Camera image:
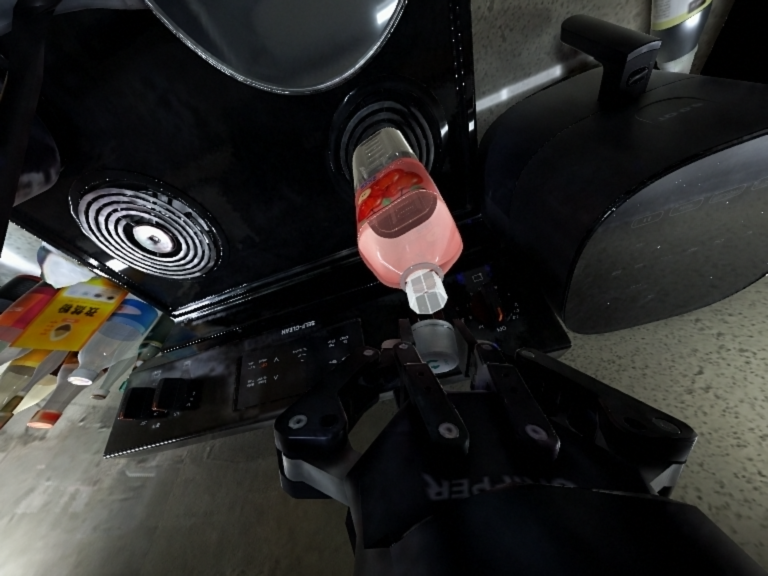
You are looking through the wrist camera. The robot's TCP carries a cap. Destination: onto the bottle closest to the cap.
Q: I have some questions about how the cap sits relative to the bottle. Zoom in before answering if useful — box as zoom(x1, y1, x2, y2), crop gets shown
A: zoom(340, 250, 480, 390)
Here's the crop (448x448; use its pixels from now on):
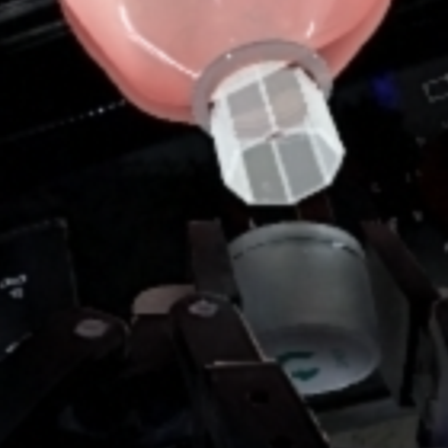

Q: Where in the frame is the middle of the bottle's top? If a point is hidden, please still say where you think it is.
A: (283, 168)

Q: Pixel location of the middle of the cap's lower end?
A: (289, 263)

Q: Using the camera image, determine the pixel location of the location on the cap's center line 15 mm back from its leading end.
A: (299, 326)

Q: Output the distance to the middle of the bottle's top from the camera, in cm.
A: 16.7 cm

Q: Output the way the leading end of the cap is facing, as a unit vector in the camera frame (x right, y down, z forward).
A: [0.00, -0.73, 0.69]

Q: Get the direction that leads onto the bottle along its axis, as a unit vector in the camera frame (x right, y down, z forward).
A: [-0.11, -0.71, 0.70]

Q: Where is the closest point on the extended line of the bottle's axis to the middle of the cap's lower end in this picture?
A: (299, 221)

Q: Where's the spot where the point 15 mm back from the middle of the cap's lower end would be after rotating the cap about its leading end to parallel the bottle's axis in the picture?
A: (307, 325)

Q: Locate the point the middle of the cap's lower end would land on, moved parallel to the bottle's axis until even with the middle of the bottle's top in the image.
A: (275, 211)

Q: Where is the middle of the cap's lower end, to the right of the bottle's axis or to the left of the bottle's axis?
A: left

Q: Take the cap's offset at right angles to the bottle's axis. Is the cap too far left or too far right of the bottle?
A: left

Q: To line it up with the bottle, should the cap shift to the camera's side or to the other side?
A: the camera's side

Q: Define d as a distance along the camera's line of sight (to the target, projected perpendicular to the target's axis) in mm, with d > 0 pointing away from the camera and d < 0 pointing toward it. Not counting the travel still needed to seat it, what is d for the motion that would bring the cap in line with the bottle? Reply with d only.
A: -14

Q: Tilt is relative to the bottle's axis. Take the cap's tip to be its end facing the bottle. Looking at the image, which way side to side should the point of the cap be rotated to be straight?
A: Left

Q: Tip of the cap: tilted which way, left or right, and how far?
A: 6° to the right
